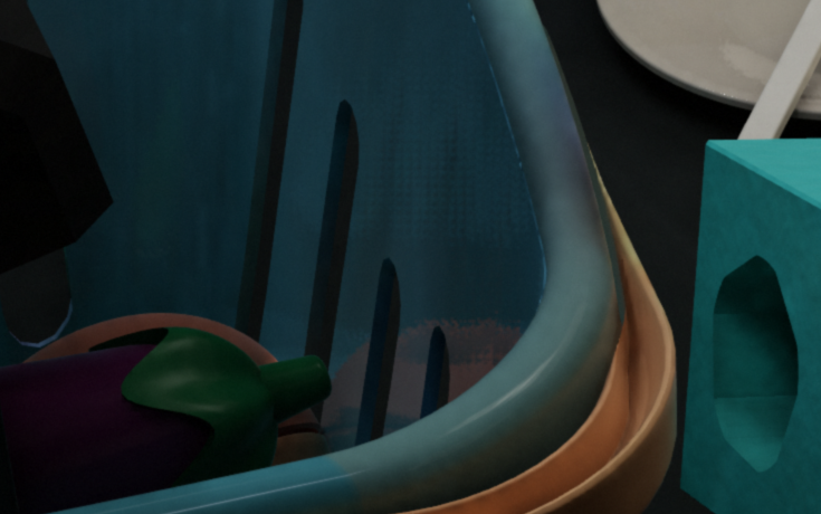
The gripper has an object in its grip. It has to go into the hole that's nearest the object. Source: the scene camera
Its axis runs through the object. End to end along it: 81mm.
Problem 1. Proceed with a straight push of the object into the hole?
No. Swing the object's rear end 17.1° up in the image and 7.3° towards the camera, pivoting on its leading end. Then push it straight in.
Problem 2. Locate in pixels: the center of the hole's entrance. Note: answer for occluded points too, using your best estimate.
(753, 362)
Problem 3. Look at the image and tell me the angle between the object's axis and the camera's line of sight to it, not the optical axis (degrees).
79.0°
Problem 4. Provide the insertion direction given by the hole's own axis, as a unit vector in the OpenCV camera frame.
[0.93, -0.01, 0.37]
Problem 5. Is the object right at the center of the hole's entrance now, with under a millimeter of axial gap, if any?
no
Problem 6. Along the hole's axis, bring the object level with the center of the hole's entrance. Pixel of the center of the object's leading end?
(753, 359)
